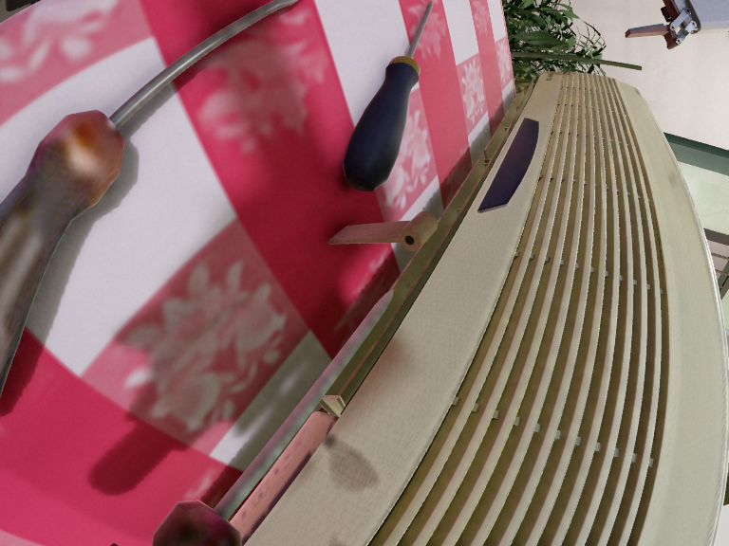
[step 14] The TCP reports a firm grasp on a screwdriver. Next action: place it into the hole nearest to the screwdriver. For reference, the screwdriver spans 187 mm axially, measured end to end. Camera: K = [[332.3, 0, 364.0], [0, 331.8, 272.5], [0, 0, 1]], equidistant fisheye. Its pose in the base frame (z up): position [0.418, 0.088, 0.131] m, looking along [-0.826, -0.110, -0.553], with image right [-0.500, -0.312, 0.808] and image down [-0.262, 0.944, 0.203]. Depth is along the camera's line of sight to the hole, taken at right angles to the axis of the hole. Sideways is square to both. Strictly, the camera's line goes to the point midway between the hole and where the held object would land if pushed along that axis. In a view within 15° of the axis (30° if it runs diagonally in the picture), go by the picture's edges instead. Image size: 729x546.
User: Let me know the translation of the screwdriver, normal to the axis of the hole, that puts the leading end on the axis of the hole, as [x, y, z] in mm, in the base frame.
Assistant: [2.6, -2.1, -9.5]
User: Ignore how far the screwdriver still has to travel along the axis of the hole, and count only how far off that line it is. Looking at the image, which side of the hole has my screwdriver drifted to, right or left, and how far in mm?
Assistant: Right, 9 mm
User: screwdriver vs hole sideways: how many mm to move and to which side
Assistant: 9 mm, left
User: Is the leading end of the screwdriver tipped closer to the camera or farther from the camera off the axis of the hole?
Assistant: farther
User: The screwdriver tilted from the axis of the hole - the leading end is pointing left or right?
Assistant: left
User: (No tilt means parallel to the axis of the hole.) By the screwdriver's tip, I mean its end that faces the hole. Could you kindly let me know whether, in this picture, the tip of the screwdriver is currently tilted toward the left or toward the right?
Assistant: The tip is tilted toward the left.
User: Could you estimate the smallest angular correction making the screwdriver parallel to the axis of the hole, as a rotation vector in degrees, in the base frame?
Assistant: [-5, 4, 3]
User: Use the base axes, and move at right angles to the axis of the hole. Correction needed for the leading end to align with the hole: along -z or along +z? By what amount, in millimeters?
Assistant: -z, 10 mm
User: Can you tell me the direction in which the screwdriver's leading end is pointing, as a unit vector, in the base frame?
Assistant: [-0.67, -0.73, -0.11]
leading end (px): (393, 290)
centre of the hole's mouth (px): (409, 240)
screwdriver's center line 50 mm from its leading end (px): (326, 379)
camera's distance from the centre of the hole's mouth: 16.2 cm
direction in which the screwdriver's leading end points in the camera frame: [0.47, -0.53, 0.70]
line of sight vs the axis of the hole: 42.8°
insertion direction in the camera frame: [0.56, -0.56, 0.61]
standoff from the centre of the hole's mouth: 33 mm
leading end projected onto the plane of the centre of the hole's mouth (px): (427, 249)
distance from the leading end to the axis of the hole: 10 mm
